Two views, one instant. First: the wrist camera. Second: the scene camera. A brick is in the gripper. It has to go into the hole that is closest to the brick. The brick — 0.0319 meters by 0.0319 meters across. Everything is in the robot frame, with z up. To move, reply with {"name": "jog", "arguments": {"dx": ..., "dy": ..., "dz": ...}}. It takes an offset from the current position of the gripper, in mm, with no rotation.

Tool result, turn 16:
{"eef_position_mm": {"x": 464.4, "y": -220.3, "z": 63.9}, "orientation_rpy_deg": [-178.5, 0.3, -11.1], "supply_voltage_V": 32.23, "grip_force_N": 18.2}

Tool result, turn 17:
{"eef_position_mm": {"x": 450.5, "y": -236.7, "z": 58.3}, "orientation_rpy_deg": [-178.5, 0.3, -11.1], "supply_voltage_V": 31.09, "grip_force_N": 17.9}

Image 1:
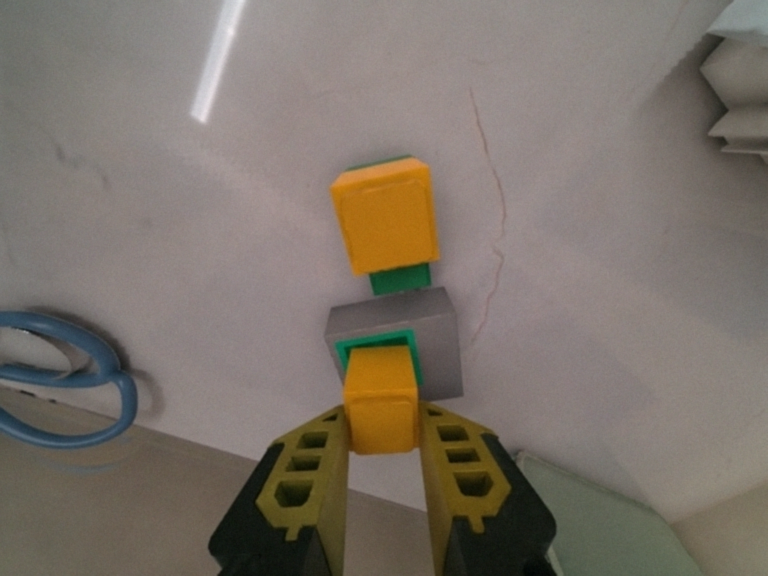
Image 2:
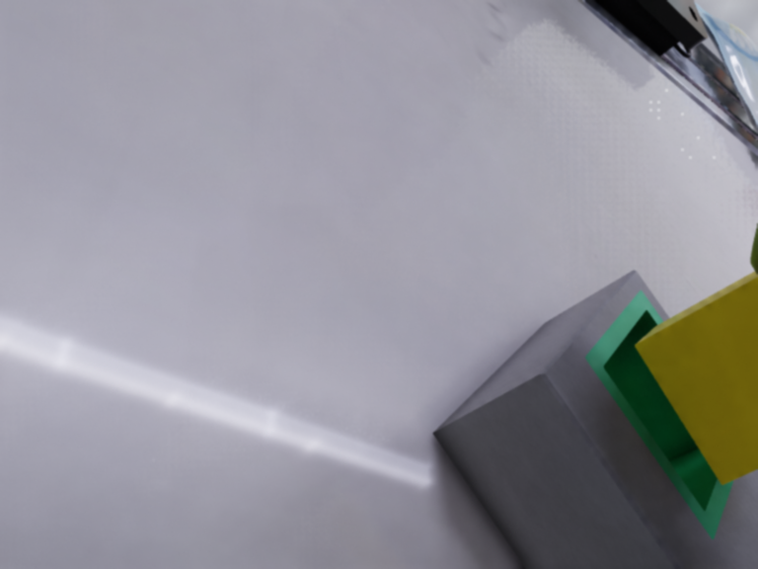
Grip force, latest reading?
17.9 N

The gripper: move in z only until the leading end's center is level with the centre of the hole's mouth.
{"name": "jog", "arguments": {"dx": 0.0, "dy": 0.0, "dz": -3.7}}

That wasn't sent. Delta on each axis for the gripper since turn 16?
{"x": -13.9, "y": -16.4, "z": -5.6}
